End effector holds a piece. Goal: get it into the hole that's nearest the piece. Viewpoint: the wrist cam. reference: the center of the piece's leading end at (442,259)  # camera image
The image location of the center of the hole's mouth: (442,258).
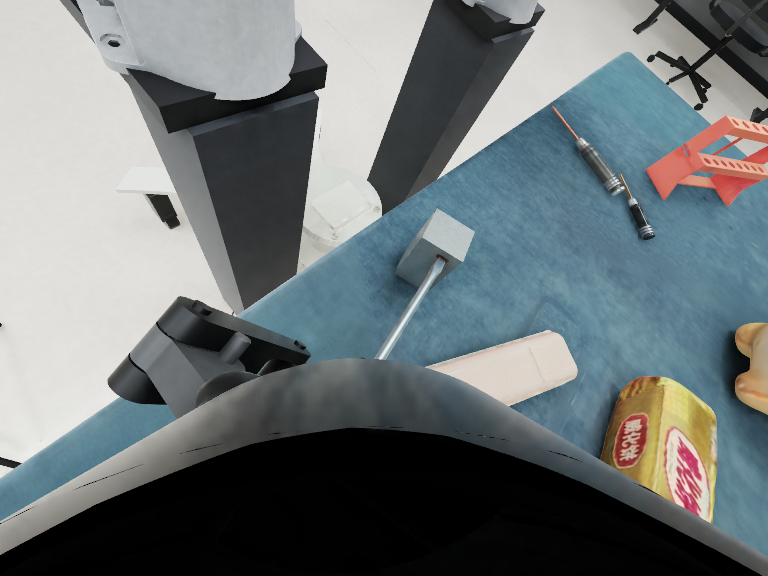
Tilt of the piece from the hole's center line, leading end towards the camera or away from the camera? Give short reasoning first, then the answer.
If it were straight, the piece would be seen about 52° from end-on
It's seen about 45° from end-on
Its tail end leans 52 - 45 = 7° towards the camera, so its leading end points away from the camera
So: Away
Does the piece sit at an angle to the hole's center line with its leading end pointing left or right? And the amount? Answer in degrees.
Right, 5°
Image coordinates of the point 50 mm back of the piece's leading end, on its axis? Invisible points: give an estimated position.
(414,305)
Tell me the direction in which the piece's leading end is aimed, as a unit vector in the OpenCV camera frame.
[0.48, -0.66, 0.57]
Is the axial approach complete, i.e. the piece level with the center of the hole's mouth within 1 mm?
Yes
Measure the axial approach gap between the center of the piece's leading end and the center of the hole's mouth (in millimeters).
0.7 mm
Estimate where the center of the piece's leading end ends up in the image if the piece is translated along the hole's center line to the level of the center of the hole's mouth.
(442,258)
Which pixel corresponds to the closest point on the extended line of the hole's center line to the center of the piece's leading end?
(441,259)
